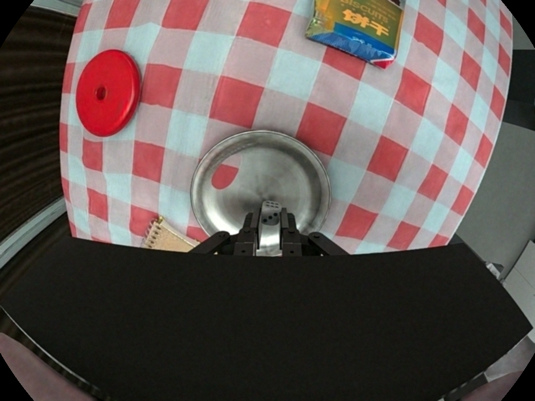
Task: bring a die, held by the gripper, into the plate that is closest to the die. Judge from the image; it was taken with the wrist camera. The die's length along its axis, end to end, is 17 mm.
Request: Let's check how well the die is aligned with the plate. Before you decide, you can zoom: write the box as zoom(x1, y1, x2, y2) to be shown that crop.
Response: zoom(70, 40, 370, 340)
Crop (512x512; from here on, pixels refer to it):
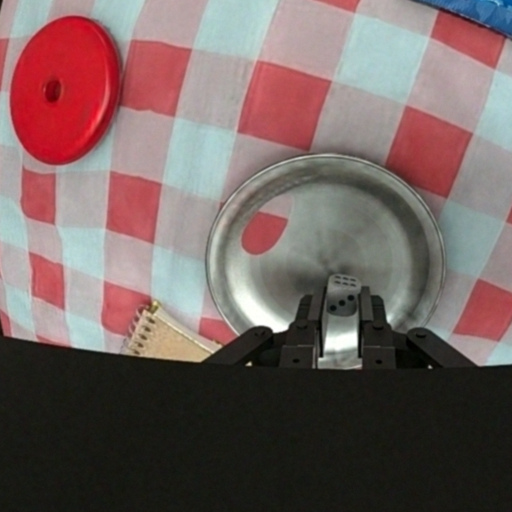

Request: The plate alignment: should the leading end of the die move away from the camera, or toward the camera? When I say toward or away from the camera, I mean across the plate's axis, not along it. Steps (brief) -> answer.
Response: Leading end at [342, 288], plate at [324, 275]
Gap along the axis ≈ 2.9 mm
Pushed straight in, it lands at [342, 285]
Its miss has a component of 9.5 px away from the camera
Scale that way ≈ 1.6 px/mm
Offset = 9.5 / 1.6 = 5.9 mm
Final answer: toward
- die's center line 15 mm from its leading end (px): [342, 301]
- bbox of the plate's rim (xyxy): [211, 157, 440, 367]
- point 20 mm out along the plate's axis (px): [323, 292]
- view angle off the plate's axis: 25°
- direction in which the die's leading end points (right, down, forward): [0.03, -0.42, 0.91]
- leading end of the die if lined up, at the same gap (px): [324, 277]
